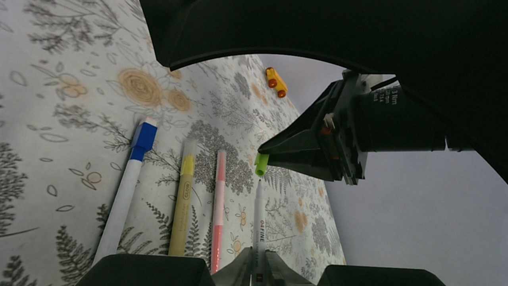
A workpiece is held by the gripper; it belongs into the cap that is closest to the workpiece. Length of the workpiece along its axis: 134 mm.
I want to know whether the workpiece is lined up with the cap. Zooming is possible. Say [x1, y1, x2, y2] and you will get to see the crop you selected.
[220, 140, 320, 240]
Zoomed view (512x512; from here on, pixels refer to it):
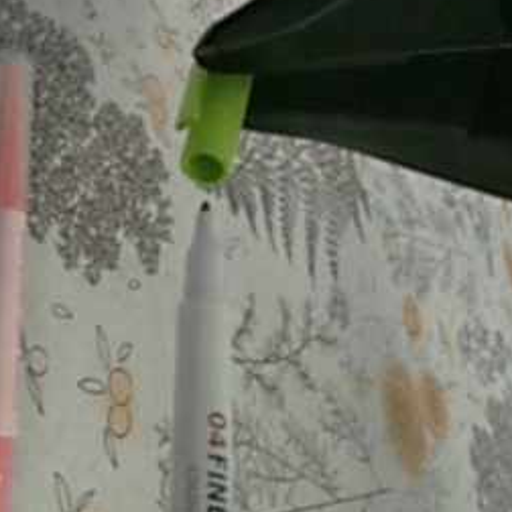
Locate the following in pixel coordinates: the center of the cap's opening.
[204, 168]
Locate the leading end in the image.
[205, 200]
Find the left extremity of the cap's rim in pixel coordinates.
[185, 162]
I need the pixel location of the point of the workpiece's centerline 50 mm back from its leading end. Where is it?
[201, 463]
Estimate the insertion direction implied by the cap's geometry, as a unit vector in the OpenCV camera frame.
[0.21, -0.58, 0.79]
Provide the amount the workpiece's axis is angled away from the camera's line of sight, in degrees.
57°
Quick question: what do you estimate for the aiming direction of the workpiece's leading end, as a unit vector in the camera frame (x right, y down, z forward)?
[0.04, -0.71, 0.70]
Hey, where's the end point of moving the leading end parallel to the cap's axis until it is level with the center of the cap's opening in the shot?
[215, 161]
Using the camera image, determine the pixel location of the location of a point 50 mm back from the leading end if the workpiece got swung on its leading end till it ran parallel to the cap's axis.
[147, 435]
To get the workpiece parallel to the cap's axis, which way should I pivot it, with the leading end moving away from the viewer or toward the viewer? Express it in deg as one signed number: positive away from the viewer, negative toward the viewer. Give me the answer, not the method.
+8
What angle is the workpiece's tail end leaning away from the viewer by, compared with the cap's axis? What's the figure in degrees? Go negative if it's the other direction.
+8
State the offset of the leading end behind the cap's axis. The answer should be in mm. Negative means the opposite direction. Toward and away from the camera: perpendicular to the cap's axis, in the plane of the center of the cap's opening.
-2.9
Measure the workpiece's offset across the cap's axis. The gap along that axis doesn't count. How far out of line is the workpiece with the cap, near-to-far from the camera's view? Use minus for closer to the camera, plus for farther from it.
-2.9 mm
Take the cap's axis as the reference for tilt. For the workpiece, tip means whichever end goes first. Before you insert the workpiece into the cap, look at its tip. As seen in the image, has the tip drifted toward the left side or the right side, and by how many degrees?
The left side, 11 degrees
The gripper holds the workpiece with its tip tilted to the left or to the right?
The tip is tilted to the left.
